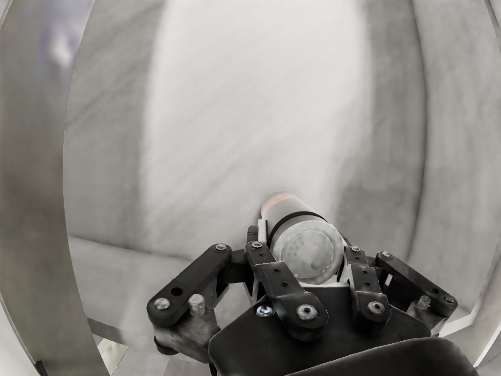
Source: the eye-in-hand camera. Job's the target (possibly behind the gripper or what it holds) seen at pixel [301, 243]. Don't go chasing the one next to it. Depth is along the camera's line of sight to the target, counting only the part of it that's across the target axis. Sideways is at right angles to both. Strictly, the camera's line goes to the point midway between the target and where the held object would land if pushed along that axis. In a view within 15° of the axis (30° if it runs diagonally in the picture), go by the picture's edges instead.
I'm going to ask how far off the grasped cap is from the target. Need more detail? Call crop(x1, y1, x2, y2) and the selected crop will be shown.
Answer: crop(230, 180, 370, 320)
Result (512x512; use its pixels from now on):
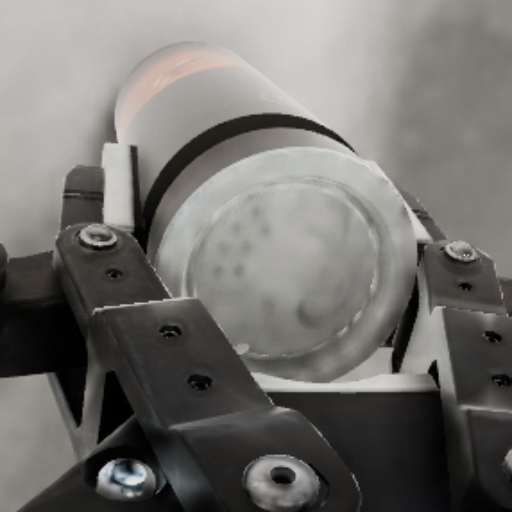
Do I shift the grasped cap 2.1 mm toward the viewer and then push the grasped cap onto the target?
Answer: Yes. It's already straight, so go ahead.
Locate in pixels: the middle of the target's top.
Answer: (262, 232)
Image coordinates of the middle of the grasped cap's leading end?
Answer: (272, 249)
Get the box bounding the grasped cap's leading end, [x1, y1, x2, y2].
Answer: [147, 128, 390, 356]
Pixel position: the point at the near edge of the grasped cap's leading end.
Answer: (213, 146)
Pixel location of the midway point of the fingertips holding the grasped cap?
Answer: (232, 191)
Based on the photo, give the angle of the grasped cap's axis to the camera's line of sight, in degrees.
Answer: 25.6
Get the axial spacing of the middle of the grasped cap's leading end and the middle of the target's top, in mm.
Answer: 2.9
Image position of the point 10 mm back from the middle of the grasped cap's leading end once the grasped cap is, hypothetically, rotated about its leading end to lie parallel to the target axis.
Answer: (286, 274)
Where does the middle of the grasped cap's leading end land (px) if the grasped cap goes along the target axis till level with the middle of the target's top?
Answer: (268, 242)
